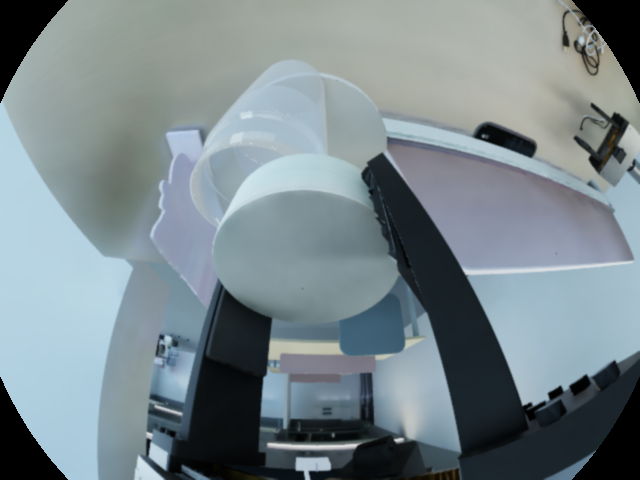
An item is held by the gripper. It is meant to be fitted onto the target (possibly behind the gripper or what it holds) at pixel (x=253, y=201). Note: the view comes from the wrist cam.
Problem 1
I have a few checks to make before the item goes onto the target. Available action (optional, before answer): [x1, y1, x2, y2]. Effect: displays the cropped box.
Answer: [120, 10, 500, 390]
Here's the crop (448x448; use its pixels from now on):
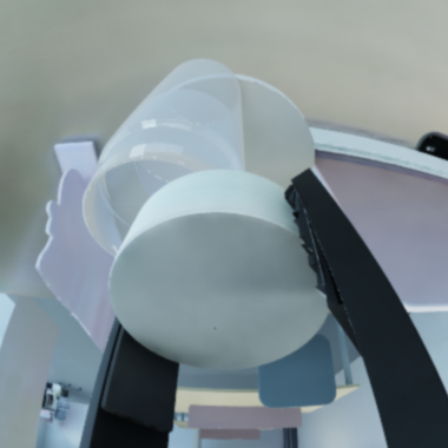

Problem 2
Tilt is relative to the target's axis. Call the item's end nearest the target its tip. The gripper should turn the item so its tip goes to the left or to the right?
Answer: So the tip goes to the left.

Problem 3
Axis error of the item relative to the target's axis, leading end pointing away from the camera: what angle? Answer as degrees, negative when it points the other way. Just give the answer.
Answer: 13.0

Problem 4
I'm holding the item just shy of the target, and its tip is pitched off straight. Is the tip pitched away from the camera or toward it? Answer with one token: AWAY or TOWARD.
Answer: AWAY
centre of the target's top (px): (157, 225)
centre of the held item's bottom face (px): (223, 259)
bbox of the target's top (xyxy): [81, 156, 237, 272]
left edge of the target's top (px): (82, 216)
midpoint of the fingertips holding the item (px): (223, 273)
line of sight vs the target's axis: 46.3 deg
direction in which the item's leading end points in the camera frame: [-0.01, -0.65, 0.76]

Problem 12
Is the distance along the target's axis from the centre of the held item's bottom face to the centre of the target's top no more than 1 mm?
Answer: no
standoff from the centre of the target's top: 14.3 mm
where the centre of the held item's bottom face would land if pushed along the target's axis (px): (224, 231)
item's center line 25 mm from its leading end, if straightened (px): (221, 320)
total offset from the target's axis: 27.0 mm
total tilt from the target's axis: 13.3 deg
